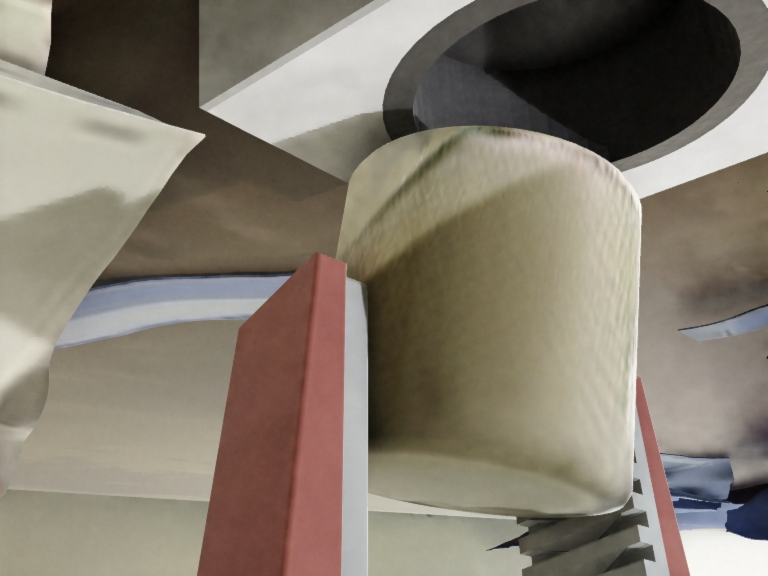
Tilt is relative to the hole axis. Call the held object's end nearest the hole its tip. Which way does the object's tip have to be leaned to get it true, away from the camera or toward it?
Toward
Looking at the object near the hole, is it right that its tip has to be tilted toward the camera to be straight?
Yes
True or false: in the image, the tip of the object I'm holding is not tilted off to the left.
True
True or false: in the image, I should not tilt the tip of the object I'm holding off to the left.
False
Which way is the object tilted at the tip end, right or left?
Right
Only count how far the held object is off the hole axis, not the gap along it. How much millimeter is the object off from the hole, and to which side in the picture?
11.9 mm to the left
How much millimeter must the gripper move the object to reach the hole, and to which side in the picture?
11.9 mm to the right
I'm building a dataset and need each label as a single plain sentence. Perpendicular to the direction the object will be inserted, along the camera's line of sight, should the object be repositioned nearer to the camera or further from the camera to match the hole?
It should be repositioned nearer to the camera.
